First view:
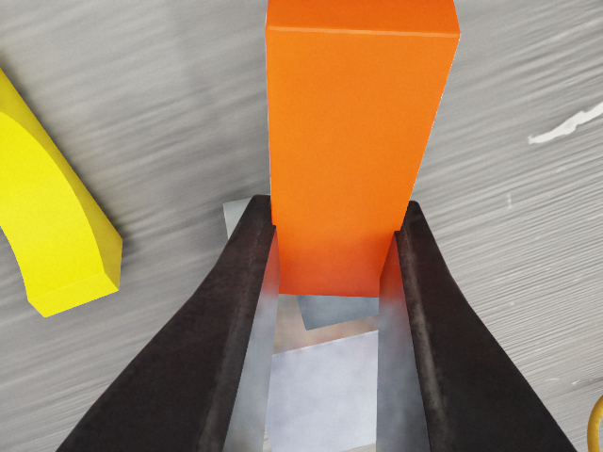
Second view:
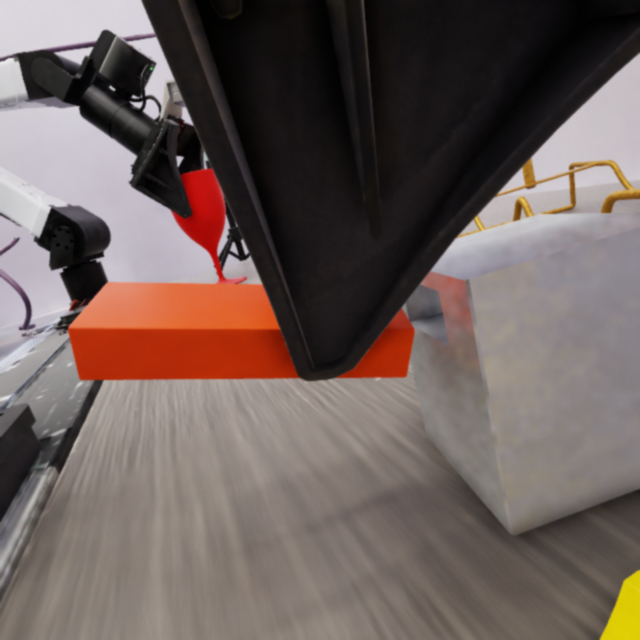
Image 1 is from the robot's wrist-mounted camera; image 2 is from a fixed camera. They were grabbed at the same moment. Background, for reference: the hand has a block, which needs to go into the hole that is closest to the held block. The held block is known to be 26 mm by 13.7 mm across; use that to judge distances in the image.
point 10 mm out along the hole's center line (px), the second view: (388, 319)
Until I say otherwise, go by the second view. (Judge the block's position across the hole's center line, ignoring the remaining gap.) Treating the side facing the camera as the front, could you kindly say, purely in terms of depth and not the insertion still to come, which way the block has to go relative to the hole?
Toward the back
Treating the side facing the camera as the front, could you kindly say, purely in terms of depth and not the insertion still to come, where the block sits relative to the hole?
In front of it
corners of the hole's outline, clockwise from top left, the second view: (399, 277), (438, 291), (449, 347), (409, 322)
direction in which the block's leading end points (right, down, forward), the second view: [0.99, 0.01, 0.11]
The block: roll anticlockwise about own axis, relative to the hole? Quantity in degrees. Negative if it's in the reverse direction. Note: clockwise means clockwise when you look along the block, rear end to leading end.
-14.1
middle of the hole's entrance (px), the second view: (422, 309)
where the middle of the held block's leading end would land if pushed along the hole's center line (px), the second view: (431, 318)
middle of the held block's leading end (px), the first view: (326, 272)
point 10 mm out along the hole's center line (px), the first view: (348, 270)
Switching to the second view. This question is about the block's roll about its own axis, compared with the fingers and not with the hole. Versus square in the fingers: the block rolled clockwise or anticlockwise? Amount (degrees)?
anticlockwise, 2.6°
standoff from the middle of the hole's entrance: 10 mm
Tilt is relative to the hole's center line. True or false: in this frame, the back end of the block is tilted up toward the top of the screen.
True
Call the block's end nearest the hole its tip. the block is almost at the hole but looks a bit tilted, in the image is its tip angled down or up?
its tip is angled down.
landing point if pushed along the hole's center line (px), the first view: (329, 298)
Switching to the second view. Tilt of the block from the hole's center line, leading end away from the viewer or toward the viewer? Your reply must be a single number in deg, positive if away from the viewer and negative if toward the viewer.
1.9
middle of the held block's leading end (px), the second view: (397, 328)
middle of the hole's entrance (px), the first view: (350, 297)
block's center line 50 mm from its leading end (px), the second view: (204, 327)
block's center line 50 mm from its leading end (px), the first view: (344, 133)
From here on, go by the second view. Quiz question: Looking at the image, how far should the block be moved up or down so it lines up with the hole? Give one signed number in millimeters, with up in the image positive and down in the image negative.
+3 mm
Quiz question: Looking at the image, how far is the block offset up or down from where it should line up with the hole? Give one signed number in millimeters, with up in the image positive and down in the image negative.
-3 mm
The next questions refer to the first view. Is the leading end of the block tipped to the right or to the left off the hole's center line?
left
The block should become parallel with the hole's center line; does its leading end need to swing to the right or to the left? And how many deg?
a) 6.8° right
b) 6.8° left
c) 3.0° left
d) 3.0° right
a
